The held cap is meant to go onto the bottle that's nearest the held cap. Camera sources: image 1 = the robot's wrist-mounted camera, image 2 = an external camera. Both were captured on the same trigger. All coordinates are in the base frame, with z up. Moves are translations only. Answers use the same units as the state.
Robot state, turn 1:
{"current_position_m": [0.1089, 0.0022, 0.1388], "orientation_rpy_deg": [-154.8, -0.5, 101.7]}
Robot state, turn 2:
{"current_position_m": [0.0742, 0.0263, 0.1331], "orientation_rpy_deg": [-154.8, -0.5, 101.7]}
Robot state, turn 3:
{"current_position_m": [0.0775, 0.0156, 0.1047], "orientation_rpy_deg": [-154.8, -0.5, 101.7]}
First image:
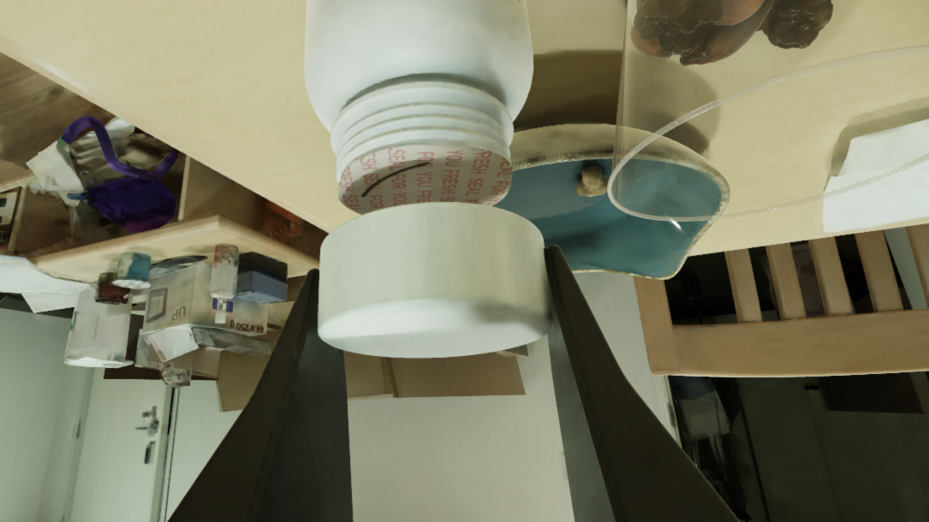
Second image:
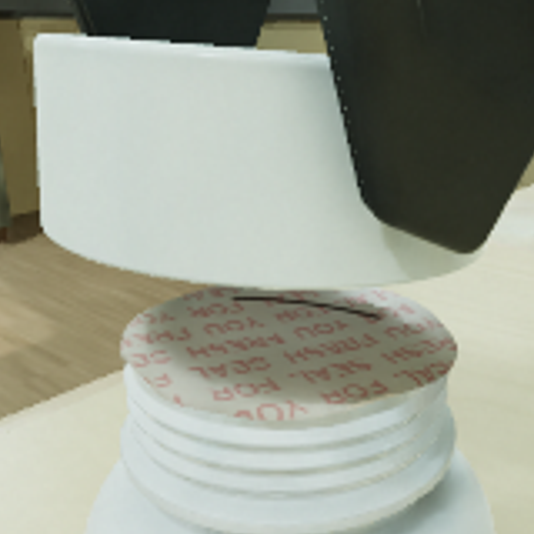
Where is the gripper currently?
[0.0775, 0.0156, 0.1047]
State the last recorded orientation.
[-154.8, -0.5, 101.7]
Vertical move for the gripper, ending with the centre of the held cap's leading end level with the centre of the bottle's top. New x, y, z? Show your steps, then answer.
Now at [0.0775, 0.0156, 0.1047]
Move by [0.0000, 0.0000, -0.0130]
x: 0.0775 + 0.0000 = 0.0775
y: 0.0156 + 0.0000 = 0.0156
z: 0.1047 - 0.0130 = 0.0917
=> [0.0775, 0.0156, 0.0917]
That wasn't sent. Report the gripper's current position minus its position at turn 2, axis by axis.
[0.0033, -0.0107, -0.0284]
